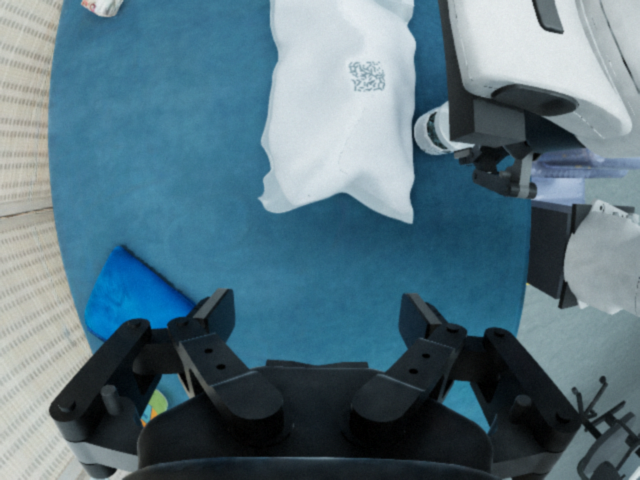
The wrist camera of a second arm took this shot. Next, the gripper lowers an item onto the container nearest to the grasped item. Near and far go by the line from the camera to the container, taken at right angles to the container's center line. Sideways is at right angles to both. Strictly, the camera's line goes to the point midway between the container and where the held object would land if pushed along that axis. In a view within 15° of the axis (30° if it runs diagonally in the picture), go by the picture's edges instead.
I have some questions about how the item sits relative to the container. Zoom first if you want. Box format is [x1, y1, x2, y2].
[410, 80, 510, 180]
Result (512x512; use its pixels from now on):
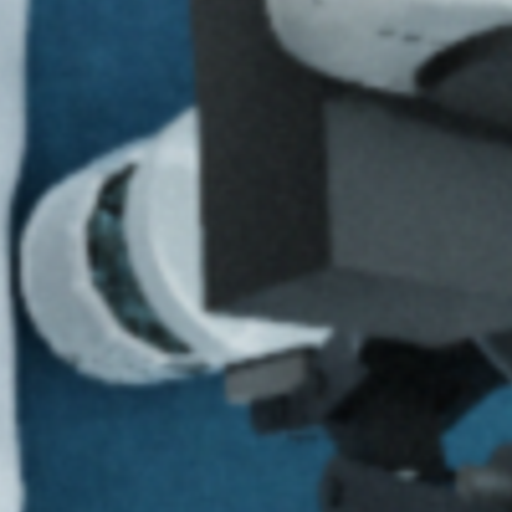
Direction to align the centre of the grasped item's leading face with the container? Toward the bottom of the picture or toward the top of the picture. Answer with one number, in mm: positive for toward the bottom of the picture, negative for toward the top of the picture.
-1.7
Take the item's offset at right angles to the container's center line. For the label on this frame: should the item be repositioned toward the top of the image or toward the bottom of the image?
Top
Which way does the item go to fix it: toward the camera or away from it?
Toward the camera, 2.6 mm.
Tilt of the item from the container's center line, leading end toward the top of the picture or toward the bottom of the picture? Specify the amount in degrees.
down, 3°
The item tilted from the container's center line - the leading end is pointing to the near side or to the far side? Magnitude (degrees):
far side, 2°
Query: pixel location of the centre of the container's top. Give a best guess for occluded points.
(181, 253)
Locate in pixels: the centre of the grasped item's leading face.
(252, 237)
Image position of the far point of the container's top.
(270, 222)
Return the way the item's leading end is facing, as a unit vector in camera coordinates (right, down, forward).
[0.05, -0.17, 0.98]
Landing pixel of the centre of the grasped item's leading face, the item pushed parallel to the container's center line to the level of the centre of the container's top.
(195, 257)
